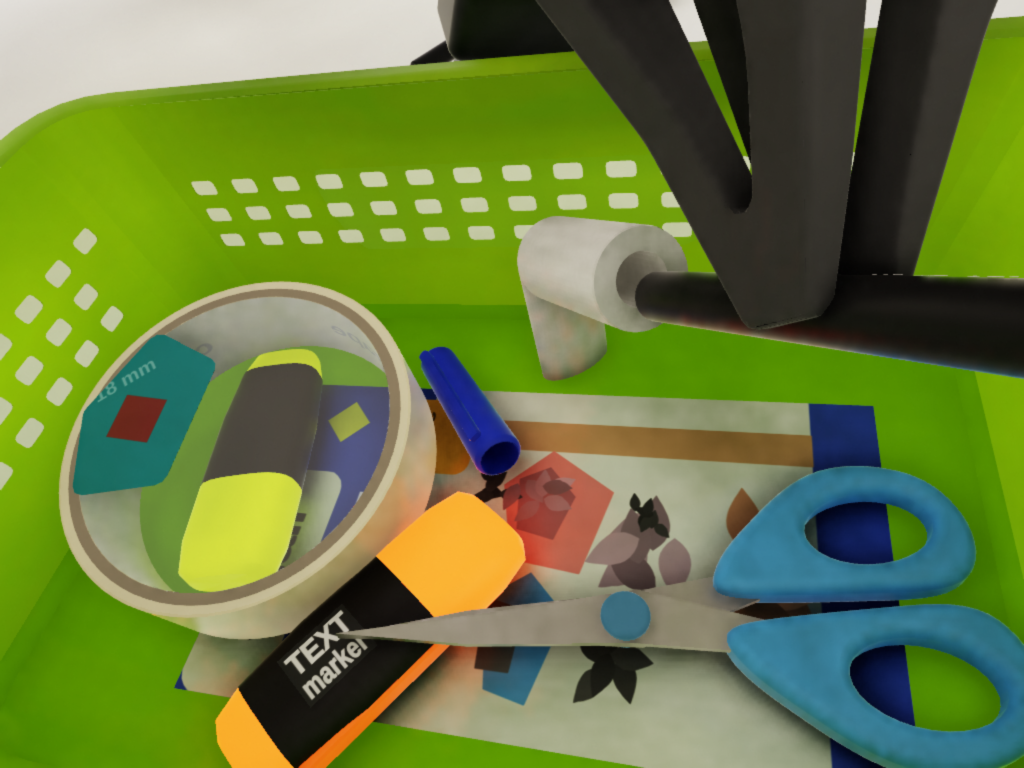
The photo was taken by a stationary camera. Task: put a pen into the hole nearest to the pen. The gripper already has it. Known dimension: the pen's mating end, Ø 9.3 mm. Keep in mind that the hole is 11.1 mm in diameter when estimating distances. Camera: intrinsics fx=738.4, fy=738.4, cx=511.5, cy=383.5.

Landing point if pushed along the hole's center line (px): [642, 292]
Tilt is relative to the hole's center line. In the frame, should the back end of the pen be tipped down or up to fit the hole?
down
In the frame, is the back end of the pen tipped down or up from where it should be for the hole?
up
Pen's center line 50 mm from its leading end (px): [847, 312]
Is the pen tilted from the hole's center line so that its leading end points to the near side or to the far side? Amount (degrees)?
Far side, 3°
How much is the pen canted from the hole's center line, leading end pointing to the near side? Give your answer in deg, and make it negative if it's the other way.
-3
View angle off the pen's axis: 28°
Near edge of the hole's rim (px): [616, 273]
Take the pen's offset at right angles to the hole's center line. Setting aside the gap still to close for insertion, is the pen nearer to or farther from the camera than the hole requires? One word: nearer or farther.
farther
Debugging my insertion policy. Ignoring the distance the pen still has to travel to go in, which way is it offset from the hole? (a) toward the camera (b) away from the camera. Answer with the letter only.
b
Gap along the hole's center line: 5 mm
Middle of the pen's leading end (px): [655, 296]
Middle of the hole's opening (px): [642, 279]
